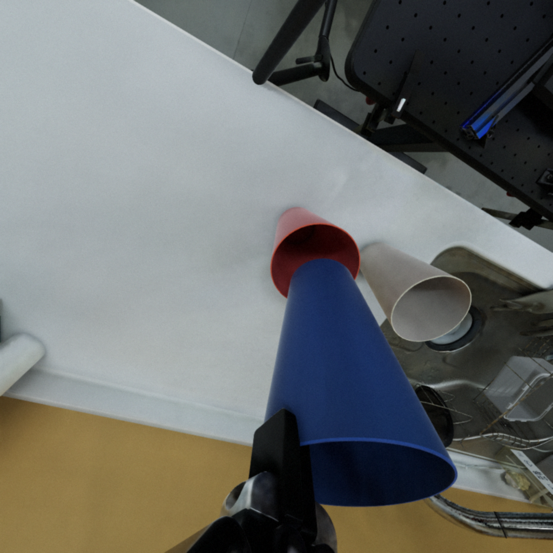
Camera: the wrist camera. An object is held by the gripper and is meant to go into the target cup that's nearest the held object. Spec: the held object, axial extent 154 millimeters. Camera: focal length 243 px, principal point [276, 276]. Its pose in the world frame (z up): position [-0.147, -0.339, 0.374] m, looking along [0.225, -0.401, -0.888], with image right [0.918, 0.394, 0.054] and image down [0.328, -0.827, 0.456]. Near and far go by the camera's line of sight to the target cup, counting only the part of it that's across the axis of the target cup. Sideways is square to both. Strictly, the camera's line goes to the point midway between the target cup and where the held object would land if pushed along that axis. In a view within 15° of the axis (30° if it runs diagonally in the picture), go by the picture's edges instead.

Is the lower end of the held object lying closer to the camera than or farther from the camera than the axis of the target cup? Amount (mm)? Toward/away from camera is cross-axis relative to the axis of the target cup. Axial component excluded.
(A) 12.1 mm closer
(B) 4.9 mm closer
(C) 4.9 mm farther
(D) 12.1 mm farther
D
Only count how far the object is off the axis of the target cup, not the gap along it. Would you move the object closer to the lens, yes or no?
Yes
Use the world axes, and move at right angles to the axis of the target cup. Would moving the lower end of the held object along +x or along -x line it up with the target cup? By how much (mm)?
8.0 mm -x
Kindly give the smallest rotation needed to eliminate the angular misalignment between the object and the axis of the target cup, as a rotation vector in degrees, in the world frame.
[-10, 3, 0]
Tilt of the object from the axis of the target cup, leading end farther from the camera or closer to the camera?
closer
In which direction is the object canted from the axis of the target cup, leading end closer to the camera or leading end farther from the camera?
closer
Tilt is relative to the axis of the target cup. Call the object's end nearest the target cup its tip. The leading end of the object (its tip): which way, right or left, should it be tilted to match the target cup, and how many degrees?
Left, 9°
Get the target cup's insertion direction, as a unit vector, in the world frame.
[0.00, 0.00, -1.00]
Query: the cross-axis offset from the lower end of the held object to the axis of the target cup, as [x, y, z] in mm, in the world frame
[-8.0, 9.1, 0.0]
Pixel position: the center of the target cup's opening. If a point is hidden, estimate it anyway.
[315, 267]
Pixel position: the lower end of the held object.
[320, 283]
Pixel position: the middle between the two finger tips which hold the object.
[280, 427]
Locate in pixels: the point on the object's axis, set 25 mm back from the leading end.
[323, 300]
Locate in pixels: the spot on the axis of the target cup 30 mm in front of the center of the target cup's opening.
[321, 281]
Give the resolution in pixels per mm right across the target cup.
1.0
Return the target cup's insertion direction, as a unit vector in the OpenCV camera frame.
[-0.05, -0.46, 0.89]
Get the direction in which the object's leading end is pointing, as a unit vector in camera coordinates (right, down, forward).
[0.06, -0.58, 0.81]
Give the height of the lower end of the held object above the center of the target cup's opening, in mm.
11.9
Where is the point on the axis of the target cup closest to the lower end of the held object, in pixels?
[317, 272]
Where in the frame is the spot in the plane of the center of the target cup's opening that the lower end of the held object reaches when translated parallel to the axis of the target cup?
[318, 277]
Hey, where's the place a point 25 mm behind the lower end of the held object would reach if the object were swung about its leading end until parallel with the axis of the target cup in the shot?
[326, 296]
